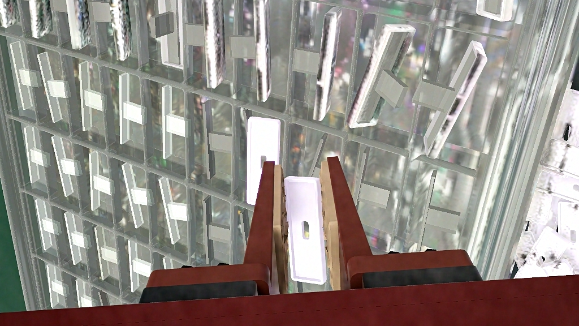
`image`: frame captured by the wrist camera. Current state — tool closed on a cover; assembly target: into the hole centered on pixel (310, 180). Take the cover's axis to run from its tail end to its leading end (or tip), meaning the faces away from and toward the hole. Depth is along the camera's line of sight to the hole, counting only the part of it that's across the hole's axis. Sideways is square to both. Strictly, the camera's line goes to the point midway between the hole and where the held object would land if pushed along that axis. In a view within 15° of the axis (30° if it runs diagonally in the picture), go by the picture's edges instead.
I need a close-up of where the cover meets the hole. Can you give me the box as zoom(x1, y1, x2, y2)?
zoom(230, 36, 520, 326)
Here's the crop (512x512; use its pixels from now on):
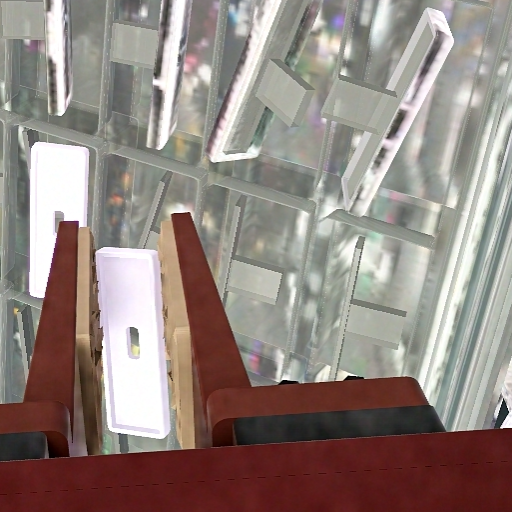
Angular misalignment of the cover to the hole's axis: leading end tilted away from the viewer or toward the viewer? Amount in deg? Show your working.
Leading end at (136, 340)
10 mm back along its center line: (113, 359)
If it were straight, that would be at (110, 366)
The difference has a component of 6.7 px toward the viewer
At about 4.02 px/mm, that's 6.7 / 4.02 = 1.7 mm
Its tail end leans asin(1.7 / 10) = 10° that way, so its leading end points away from the viewer
Final answer: 10° away
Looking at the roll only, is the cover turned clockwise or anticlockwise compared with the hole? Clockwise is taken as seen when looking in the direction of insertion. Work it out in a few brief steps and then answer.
Across its leading end, its midline runs from (130, 247) to (142, 429)
Matched to the hole, that would run from (152, 251) to (122, 423)
So it's rolled about 14° anticlockwise
Final answer: Anticlockwise
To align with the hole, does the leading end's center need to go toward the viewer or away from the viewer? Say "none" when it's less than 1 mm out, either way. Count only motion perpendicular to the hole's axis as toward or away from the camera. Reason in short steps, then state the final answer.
Leading end at (136, 340), hole at (141, 255)
Gap along the axis ≈ 22.5 mm
Pushed straight in, it lands at (188, 287)
Its miss has a component of 12.1 px toward the viewer
Scale that way ≈ 3.81 px/mm
Offset = 12.1 / 3.81 = 3.2 mm
Final answer: Away
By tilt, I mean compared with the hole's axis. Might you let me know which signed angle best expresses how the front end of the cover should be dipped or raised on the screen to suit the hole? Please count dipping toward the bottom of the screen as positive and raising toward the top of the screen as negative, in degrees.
-4°
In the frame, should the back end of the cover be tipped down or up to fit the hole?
down
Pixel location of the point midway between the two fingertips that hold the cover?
(128, 275)
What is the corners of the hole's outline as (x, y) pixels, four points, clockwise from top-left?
(103, 151), (198, 180), (177, 353), (91, 320)
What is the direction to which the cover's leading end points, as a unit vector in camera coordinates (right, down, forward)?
[0.44, -0.24, 0.86]
